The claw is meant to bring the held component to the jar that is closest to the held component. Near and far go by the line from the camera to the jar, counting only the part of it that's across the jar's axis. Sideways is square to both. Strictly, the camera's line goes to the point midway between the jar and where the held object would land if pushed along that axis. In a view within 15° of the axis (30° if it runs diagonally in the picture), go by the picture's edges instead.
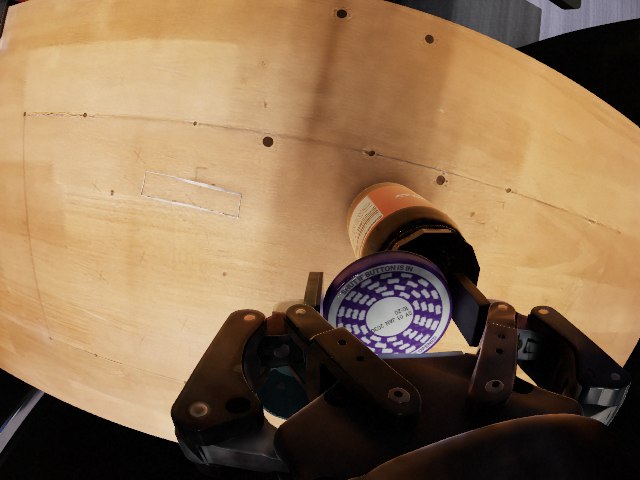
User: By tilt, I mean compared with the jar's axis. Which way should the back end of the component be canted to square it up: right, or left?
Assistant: It should be canted right.
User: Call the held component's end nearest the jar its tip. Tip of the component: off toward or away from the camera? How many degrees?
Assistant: Toward, 2°
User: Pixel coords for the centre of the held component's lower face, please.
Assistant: (387, 309)
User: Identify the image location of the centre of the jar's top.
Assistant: (432, 283)
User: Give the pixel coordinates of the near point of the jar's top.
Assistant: (409, 239)
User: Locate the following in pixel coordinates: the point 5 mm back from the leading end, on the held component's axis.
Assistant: (389, 315)
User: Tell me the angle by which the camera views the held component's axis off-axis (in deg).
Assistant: 36
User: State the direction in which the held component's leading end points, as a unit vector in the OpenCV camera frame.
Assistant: [0.02, -0.37, 0.93]
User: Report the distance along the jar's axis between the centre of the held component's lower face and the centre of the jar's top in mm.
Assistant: 12.6 mm
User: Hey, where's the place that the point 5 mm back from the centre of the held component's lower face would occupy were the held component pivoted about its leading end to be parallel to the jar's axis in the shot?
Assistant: (389, 314)
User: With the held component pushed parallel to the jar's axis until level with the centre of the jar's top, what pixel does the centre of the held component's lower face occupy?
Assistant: (383, 297)
